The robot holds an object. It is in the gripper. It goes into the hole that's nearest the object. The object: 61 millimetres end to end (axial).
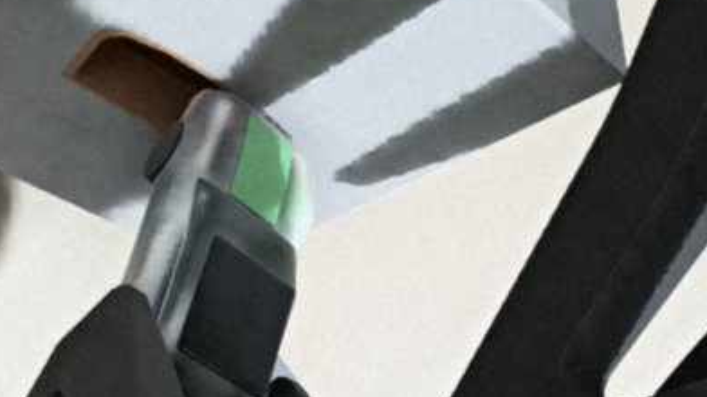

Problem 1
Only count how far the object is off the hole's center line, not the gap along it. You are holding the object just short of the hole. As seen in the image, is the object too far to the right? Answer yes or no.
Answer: Yes
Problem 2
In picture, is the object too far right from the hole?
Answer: Yes
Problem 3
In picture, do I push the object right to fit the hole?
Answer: No
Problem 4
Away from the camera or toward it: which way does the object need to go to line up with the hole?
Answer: toward
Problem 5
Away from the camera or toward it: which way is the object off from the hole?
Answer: away
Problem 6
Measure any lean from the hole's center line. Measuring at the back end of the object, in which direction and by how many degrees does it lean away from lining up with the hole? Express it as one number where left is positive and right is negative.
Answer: +12°
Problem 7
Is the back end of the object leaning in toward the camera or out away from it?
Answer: toward
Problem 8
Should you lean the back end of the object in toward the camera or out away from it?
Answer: away
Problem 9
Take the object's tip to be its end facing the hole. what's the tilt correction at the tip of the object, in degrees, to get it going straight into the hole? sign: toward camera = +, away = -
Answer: +2°
